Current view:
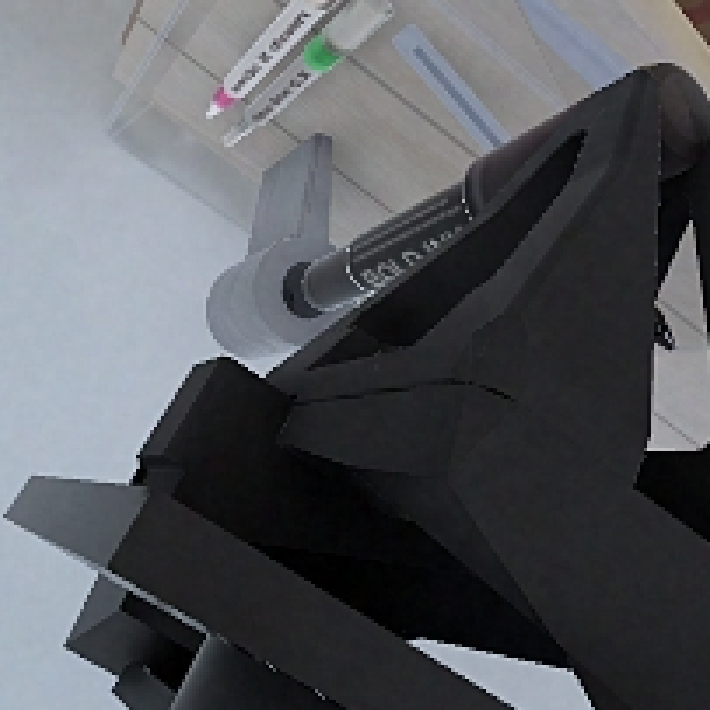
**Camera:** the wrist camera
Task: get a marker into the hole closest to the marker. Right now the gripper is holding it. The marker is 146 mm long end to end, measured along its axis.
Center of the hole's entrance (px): [307, 290]
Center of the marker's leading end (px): [318, 287]

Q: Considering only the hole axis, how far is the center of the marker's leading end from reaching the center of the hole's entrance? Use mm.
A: Hard to tell from this far: about 0 to 26 mm. A closer look would settle it.
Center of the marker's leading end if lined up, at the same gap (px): [327, 282]
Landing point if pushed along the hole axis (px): [299, 294]

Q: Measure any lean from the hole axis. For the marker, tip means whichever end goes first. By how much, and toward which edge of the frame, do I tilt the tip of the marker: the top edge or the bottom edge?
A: 3° toward the top edge

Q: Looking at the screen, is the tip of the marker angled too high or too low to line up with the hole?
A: Too low

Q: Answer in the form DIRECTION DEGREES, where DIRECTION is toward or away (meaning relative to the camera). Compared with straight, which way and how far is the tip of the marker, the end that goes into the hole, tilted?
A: toward 4

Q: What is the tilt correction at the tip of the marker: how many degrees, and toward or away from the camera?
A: 4° away from the camera

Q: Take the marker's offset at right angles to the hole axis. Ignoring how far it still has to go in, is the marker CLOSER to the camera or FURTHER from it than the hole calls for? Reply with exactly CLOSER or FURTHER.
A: CLOSER

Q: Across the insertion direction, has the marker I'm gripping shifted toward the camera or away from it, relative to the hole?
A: It has shifted toward the camera.
